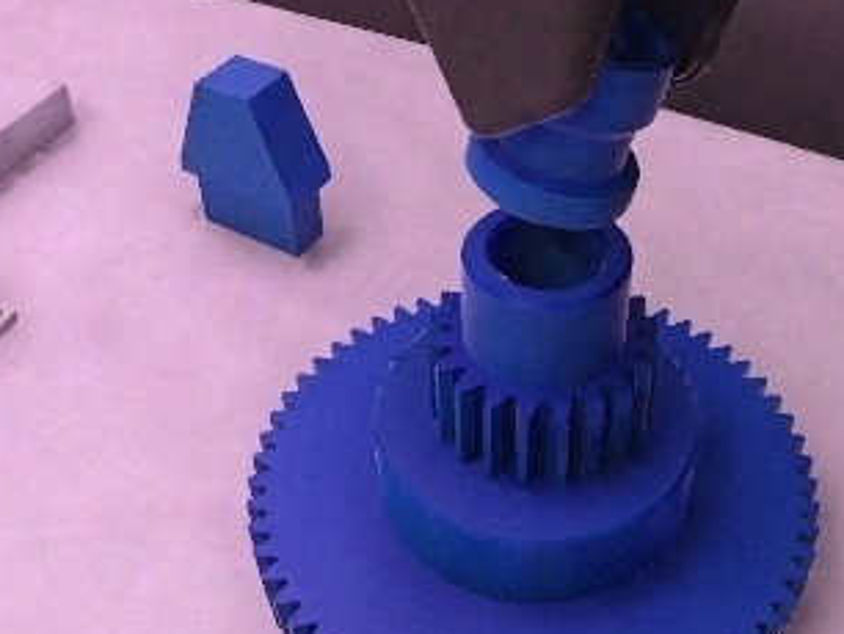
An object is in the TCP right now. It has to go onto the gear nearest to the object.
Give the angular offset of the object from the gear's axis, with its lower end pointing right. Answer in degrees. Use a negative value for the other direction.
-13
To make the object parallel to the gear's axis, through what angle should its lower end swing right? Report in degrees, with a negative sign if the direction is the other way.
13
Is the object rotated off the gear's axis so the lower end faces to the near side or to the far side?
Near side
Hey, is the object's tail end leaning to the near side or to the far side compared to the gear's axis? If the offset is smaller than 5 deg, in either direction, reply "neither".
neither
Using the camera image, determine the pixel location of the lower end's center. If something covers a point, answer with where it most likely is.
(547, 178)
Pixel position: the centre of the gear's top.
(547, 247)
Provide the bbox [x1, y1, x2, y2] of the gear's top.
[460, 194, 633, 307]
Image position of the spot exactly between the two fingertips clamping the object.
(603, 101)
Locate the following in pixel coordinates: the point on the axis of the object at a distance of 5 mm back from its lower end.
(563, 129)
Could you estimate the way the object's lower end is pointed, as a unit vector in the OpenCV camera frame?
[-0.28, 0.77, 0.58]
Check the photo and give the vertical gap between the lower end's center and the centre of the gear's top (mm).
7.2 mm
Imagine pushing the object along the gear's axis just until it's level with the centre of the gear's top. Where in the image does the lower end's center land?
(544, 244)
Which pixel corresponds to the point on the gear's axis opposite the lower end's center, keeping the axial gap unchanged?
(550, 181)
